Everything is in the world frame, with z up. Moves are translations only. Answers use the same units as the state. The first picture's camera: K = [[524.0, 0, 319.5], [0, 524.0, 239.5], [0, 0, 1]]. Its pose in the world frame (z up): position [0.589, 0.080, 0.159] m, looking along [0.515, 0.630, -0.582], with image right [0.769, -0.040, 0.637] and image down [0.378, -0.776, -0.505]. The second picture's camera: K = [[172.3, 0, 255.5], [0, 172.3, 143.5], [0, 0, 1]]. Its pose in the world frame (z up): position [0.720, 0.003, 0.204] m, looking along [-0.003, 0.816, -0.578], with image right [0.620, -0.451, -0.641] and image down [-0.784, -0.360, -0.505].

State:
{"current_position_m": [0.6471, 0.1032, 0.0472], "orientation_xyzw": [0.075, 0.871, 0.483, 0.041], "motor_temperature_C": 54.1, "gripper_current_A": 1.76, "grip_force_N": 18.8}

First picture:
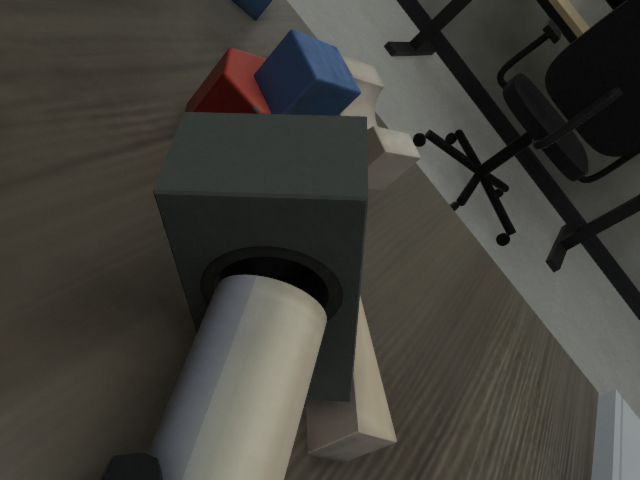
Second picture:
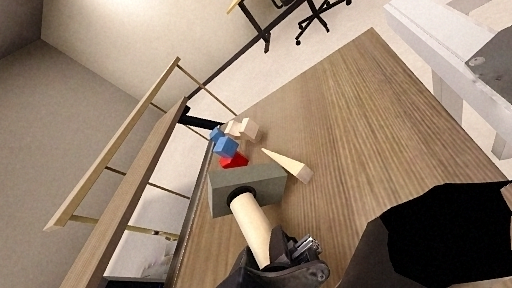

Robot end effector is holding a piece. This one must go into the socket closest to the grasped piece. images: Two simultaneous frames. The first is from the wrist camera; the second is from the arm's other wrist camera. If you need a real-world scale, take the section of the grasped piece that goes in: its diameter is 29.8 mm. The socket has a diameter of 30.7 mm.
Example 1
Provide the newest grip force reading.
18.8 N
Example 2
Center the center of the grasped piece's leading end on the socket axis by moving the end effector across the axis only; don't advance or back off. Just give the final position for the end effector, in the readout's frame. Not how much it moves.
[0.6480, 0.1031, 0.0448]
